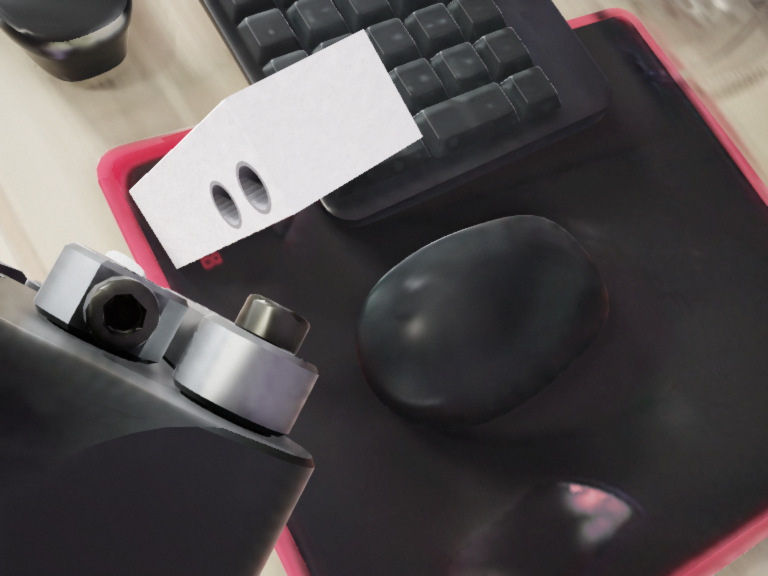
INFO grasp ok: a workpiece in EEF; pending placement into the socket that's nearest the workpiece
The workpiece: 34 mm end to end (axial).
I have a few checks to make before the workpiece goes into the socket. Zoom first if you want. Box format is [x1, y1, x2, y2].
[50, 110, 280, 340]
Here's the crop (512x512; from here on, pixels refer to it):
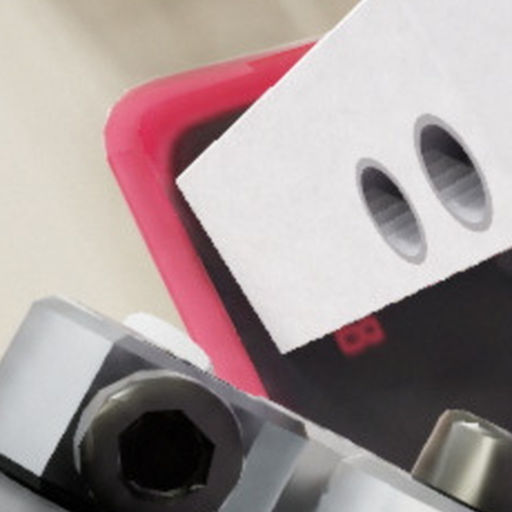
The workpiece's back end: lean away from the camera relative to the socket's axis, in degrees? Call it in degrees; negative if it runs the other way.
-8
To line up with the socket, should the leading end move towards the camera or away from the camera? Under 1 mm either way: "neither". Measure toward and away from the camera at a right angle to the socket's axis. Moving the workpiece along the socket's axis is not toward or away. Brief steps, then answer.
Leading end at (178, 338), socket at (452, 174)
Gap along the axis ≈ 32.9 mm
Pushed straight in, it lands at (455, 179)
Its miss has a component of 0.5 px away from the camera
Scale that way ≈ 3.82 px/mm
Offset = 0.5 / 3.82 = 0.1 mm
Answer: neither
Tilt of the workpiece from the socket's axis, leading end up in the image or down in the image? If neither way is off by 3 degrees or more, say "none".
Up
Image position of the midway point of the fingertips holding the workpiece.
(57, 508)
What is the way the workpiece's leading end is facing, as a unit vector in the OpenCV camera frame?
[0.44, -0.76, 0.48]
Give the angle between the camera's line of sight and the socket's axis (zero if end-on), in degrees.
67 degrees
